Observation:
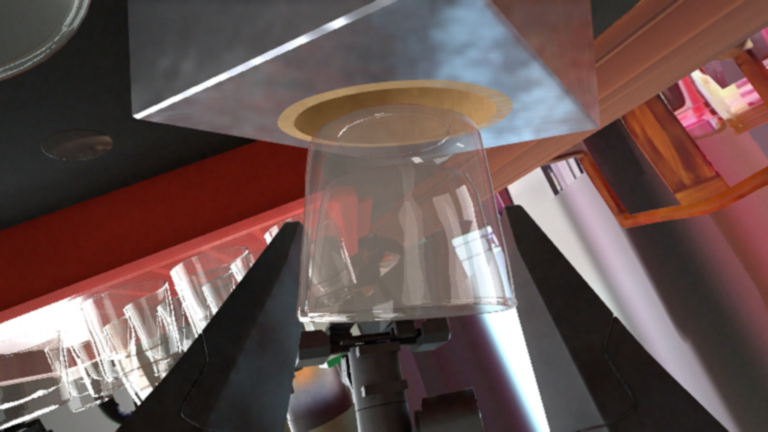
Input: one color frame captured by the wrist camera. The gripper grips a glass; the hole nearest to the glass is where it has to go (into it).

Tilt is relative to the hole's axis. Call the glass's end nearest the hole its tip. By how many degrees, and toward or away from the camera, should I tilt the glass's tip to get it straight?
9.1 degrees, toward the camera.

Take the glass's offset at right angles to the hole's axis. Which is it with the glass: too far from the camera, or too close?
Too close to the camera, 2.5 mm.

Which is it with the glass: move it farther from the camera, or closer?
Move it farther from the camera, 2.5 mm.
